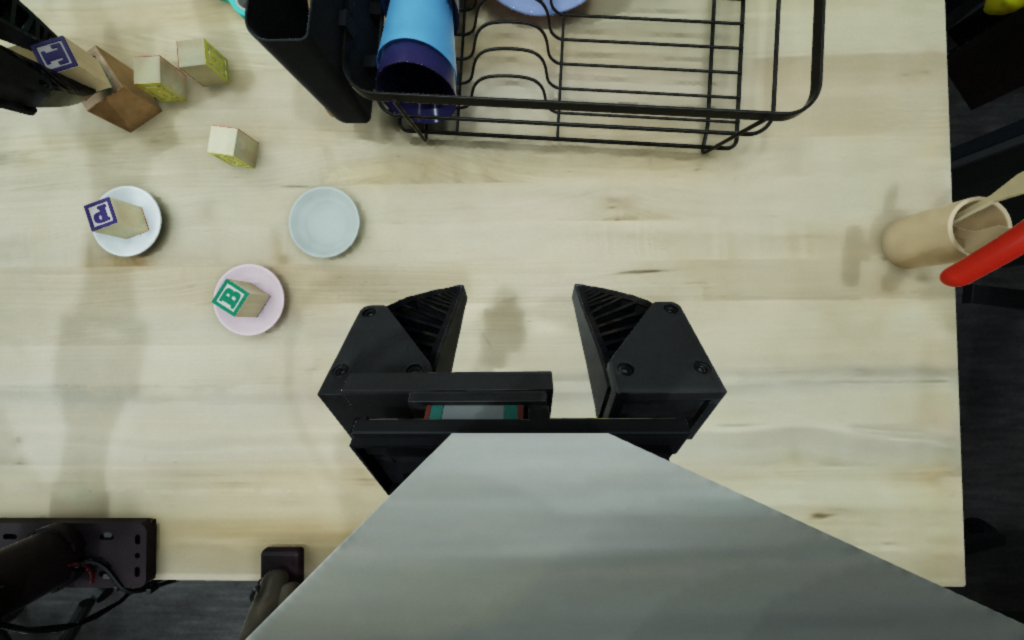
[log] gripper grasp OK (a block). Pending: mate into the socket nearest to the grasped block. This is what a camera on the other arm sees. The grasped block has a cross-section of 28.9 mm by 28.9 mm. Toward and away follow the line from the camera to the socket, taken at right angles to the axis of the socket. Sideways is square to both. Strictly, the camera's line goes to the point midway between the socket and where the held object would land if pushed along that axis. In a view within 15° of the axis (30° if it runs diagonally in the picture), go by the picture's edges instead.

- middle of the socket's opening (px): [89, 75]
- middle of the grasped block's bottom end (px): [91, 78]
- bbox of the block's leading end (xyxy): [69, 60, 112, 97]
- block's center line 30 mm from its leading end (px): [53, 55]
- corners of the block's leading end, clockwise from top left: [69, 69], [99, 60], [112, 87], [83, 97]
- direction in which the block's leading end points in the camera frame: [-0.13, -0.01, 0.99]
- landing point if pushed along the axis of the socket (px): [103, 85]
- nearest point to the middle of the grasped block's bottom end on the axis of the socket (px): [77, 68]
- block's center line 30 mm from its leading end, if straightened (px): [48, 54]
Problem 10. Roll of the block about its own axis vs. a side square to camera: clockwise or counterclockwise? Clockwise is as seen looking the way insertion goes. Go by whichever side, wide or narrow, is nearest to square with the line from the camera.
clockwise
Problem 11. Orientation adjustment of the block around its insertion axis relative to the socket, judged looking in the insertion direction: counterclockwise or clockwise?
counterclockwise
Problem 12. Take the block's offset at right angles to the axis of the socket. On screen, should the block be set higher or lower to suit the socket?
higher
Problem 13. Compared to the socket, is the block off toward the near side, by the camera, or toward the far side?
Toward the near side, 18.0 mm.
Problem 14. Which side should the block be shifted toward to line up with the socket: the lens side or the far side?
the far side
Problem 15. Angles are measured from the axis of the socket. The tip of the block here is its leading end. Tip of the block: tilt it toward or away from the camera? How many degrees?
Toward, 8°
